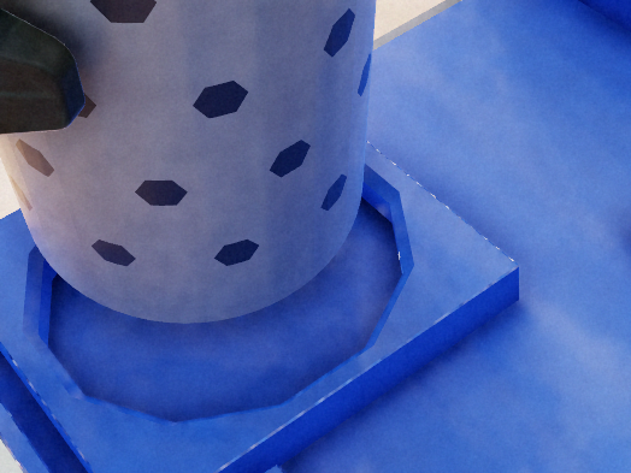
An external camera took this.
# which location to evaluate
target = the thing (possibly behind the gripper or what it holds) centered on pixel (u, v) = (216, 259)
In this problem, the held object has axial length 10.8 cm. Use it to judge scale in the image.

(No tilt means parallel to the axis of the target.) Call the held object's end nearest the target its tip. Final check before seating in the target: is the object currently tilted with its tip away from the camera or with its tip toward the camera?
It is tilted with its tip 14° away from the camera.
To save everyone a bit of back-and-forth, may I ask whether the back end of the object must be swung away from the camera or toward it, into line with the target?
Away
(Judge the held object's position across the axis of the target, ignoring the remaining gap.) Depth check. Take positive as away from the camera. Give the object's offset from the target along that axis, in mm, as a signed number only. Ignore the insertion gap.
+12.3
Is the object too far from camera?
Yes
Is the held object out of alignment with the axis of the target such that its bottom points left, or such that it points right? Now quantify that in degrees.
5 deg left
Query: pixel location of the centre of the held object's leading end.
(194, 173)
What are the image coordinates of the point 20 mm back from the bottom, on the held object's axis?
(183, 101)
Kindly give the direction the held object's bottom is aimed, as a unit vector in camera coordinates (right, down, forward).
[-0.06, 0.48, 0.88]
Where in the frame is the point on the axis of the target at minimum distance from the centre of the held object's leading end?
(204, 222)
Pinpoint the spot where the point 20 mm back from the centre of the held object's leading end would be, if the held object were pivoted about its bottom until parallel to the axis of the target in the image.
(166, 83)
